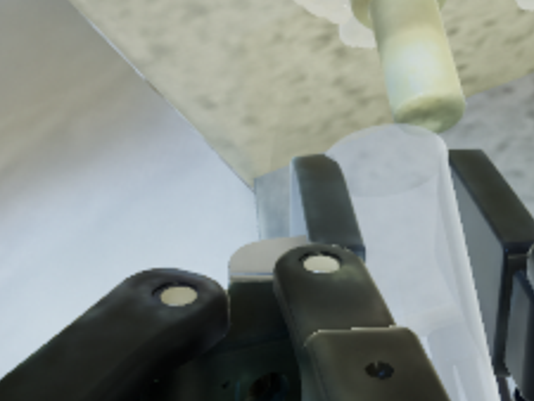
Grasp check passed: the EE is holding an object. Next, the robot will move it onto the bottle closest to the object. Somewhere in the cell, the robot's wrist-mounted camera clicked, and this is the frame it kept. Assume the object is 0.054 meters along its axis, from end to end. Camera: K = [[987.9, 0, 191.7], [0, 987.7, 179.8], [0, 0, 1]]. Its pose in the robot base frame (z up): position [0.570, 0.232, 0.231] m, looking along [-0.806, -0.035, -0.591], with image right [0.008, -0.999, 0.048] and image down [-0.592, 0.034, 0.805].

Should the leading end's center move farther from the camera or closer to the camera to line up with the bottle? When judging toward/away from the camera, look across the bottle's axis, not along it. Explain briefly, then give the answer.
Leading end at [383, 162], bottle at [430, 117]
Gap along the axis ≈ 4.4 mm
Pushed straight on, it lands at [379, 142]
Its miss has a component of 12.7 px farther from the camera
Scale that way ≈ 3.57 px/mm
Offset = 12.7 / 3.57 = 3.6 mm
=> closer
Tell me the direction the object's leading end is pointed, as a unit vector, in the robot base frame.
[0.02, -0.02, -1.00]
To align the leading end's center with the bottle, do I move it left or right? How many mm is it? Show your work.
Leading end at [383, 162], bottle at [430, 117]
Gap along the axis ≈ 4.4 mm
Pushed straight on, it lands at [379, 142]
Its miss has a component of 55.4 px left
Scale that way ≈ 6.03 px/mm
Offset = 55.4 / 6.03 = 9.2 mm
=> right, 9.2 mm
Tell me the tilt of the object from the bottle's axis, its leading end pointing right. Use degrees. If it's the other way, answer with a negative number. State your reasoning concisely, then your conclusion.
Leading end at [383, 162]
30 mm back along its center line: [411, 321]
If it were straight, that would be at [415, 319]
The difference has a component of 4.0 px left
At about 6.7 px/mm, that's 4.0 / 6.7 = 0.6 mm
Its back end leans asin(0.6 / 30) = 1° that way, so its leading end points right
=> +1
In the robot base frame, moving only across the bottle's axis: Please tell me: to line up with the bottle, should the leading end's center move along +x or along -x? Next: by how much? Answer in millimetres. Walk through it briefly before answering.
Move right ≈ 9.2 mm, along [0.31, -0.95, 0.00]
Move farther from the camera ≈ -3.5 mm, along [-0.95, -0.31, 0.00]
x: 9.2 × 0.31 + -3.5 × -0.95 = 6.2 mm
=> +x, 6.2 mm
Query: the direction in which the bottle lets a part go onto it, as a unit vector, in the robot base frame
[0.00, 0.00, -1.00]
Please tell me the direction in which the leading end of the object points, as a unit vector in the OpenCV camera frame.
[-0.03, -0.82, 0.58]
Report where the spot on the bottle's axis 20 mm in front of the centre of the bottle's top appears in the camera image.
[455, 216]
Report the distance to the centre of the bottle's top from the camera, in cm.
17.0 cm
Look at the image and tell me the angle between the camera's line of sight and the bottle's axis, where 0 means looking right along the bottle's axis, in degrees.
52°
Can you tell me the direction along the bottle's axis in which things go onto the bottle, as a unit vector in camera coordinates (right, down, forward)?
[-0.05, -0.81, 0.59]
